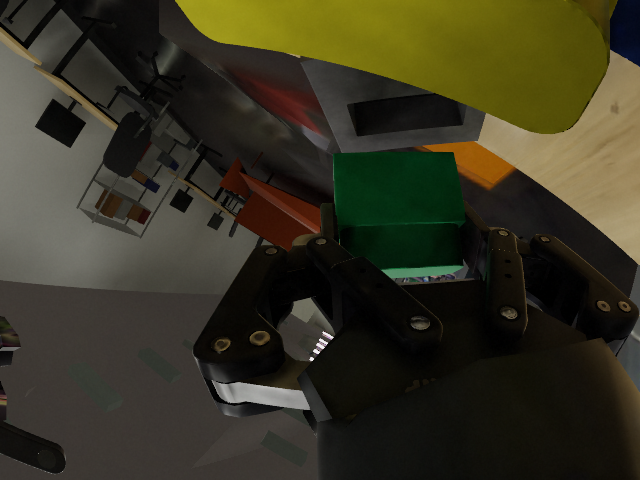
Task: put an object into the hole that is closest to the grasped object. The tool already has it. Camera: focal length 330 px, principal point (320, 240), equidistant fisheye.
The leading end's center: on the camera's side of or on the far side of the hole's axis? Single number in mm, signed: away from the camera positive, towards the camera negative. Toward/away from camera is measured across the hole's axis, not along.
+7.7

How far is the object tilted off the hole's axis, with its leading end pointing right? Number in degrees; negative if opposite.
-0.5

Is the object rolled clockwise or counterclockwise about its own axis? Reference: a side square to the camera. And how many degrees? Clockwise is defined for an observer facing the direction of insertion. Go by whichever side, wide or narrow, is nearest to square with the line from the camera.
clockwise, 12.0°

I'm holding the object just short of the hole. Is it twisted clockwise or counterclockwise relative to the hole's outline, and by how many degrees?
Clockwise, 12.6 degrees.

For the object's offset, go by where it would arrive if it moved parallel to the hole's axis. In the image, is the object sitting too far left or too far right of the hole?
Left

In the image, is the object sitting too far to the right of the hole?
No
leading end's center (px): (391, 166)
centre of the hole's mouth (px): (409, 114)
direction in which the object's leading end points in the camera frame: [-0.03, -0.96, 0.27]
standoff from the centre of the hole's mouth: 27.0 mm
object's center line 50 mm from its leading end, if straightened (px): (400, 257)
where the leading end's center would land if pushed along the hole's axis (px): (385, 125)
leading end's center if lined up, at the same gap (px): (417, 156)
